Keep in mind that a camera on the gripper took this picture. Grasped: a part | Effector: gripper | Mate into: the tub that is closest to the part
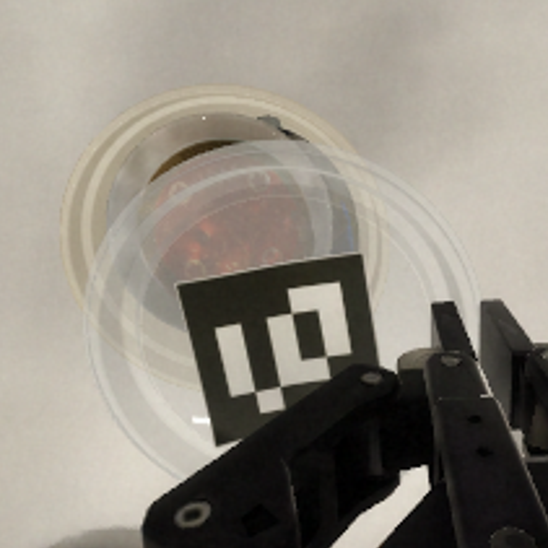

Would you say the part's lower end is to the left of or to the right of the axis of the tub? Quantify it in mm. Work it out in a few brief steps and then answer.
Leading end at (288, 334), tub at (229, 254)
Gap along the axis ≈ 29.8 mm
Pushed straight in, it lands at (292, 297)
Its miss has a component of 72.3 px to the right
Scale that way ≈ 2.82 px/mm
Offset = 72.3 / 2.82 = 25.6 mm
Final answer: 25.6 mm right
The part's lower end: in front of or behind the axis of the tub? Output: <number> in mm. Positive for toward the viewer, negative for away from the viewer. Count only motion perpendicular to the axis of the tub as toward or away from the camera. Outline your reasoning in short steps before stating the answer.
Leading end at (288, 334), tub at (229, 254)
Gap along the axis ≈ 29.8 mm
Pushed straight in, it lands at (292, 297)
Its miss has a component of 26.7 px away from the viewer
Scale that way ≈ 2.6 px/mm
Offset = 26.7 / 2.6 = 10.3 mm
Final answer: -10.3
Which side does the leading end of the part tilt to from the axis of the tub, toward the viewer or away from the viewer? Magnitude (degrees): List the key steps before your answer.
If it were straight, the part would be seen about 26° from end-on
It's seen about 25° from end-on
Its tail end leans 26 - 25 = 1° toward the viewer, so its leading end points away from the viewer
Final answer: 1 degree away
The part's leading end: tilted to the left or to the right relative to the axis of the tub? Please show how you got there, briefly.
Leading end at (288, 334)
10 mm back along its center line: (285, 348)
If it were straight, that would be at (287, 349)
The difference has a component of 2.3 px to the left
At about 3.37 px/mm, that's 2.3 / 3.37 = 0.7 mm
Its tail end leans asin(0.7 / 10) = 4° that way, so its leading end points to the right
Final answer: right
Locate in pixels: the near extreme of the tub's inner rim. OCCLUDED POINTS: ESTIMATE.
(267, 100)
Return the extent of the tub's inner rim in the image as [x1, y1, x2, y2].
[67, 96, 382, 389]
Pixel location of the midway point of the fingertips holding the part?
(465, 331)
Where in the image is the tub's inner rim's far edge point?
(197, 385)
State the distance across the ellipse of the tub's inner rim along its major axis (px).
317
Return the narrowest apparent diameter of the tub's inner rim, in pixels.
291
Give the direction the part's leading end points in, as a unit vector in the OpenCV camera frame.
[-0.03, -0.27, 0.96]
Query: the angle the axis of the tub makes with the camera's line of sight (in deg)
20
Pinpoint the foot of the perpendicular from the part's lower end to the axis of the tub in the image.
(214, 285)
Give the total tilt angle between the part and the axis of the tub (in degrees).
4
